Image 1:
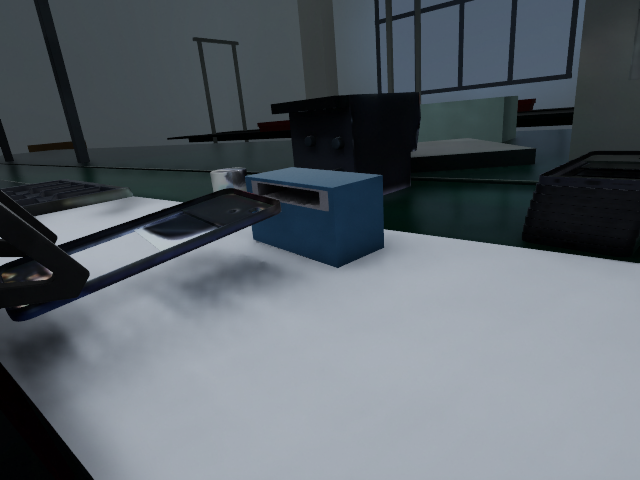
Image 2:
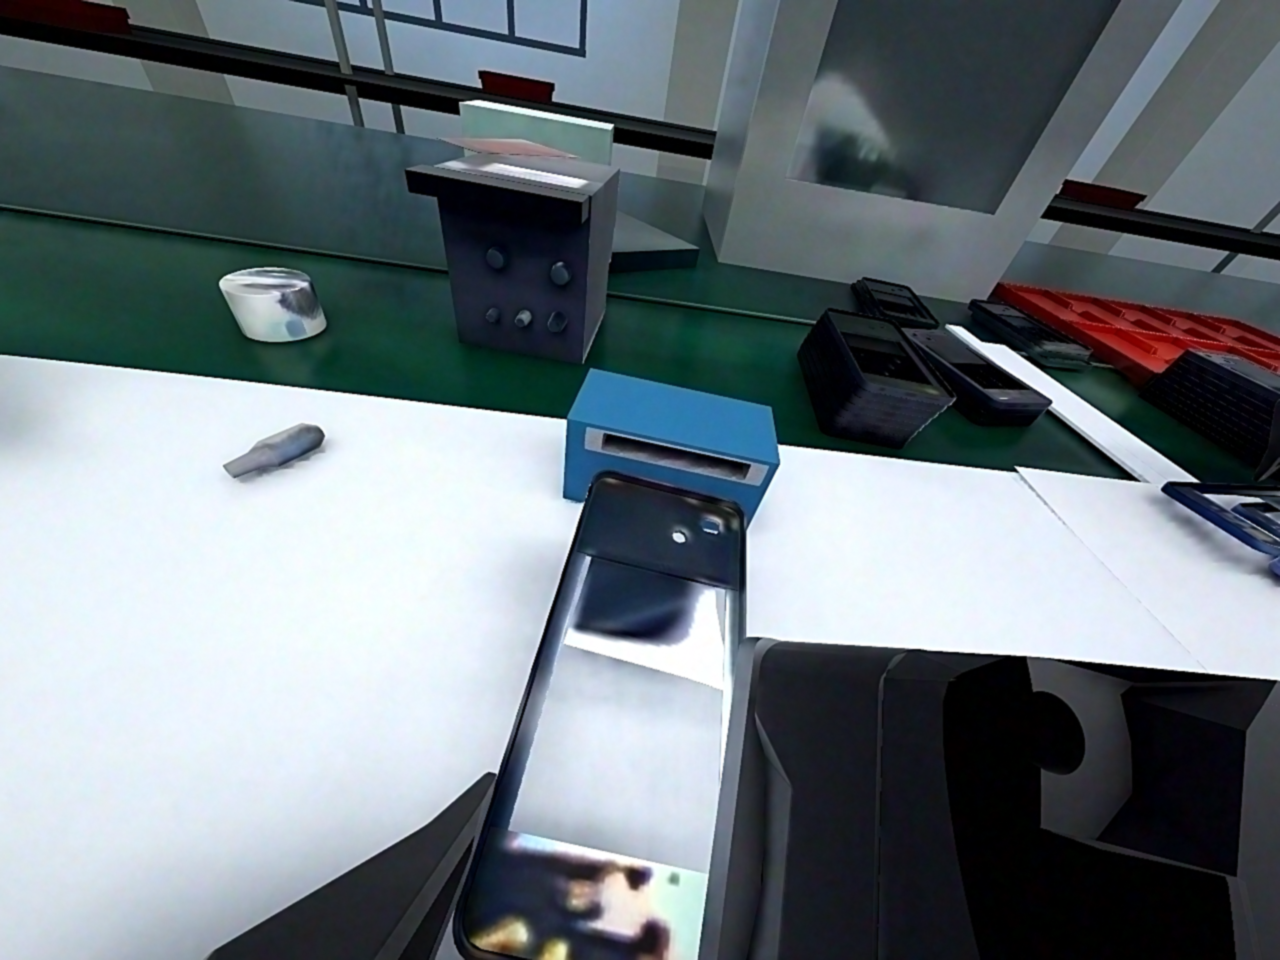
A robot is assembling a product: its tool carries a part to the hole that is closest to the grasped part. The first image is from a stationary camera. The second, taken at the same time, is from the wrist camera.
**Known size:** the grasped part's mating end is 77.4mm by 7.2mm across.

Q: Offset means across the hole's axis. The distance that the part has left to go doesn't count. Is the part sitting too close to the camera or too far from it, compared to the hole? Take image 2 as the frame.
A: Too close
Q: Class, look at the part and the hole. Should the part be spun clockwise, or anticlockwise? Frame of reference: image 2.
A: anticlockwise
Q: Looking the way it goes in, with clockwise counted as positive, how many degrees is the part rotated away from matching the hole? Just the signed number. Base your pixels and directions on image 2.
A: +3
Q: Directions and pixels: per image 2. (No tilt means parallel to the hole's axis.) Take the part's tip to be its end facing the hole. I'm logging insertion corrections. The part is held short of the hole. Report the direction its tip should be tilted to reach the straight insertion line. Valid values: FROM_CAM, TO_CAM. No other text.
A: FROM_CAM
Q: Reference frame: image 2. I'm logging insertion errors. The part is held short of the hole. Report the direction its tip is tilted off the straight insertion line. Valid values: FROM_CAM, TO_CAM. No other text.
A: TO_CAM
